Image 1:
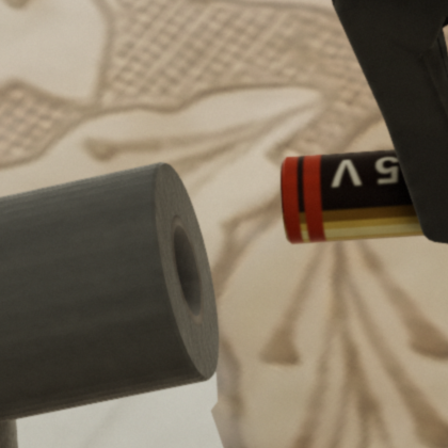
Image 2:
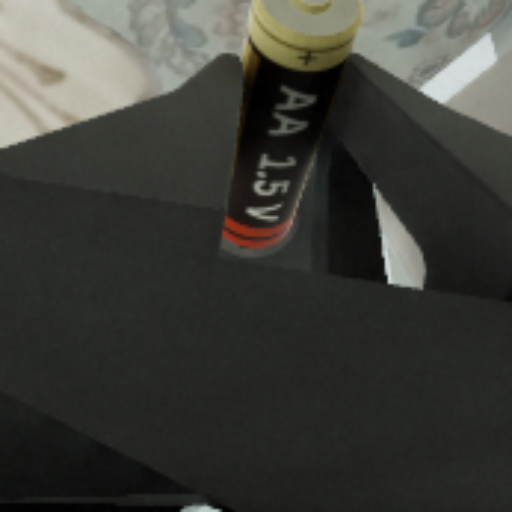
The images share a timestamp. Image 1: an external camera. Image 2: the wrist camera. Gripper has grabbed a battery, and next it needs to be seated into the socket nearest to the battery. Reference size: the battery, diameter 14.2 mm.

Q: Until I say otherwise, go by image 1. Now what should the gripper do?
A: Swing the battery's tail end 8 degrees toward the top of the picture and 5 degrees to the near side, pivoting on its leading end. Move the battery 7.9 mm toward the bottom of the picture and 6.5 mm to the far side. Then slide it straight in.
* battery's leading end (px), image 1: (284, 201)
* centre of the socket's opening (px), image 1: (187, 270)
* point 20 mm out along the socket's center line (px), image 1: (304, 246)
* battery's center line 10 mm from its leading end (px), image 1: (345, 196)
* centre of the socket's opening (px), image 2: (250, 211)
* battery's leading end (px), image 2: (249, 214)
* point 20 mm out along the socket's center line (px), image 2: (262, 161)
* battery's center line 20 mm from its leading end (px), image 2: (270, 140)
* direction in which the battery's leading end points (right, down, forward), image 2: [-0.16, 0.55, 0.82]
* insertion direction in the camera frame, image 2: [-0.10, 0.42, 0.90]
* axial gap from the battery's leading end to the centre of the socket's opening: 19.4 mm
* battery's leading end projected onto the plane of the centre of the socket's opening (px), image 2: (239, 260)
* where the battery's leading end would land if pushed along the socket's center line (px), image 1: (169, 225)
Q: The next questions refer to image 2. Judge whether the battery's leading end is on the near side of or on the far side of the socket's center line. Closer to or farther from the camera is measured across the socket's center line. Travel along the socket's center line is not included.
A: near side
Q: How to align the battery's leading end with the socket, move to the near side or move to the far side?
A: far side
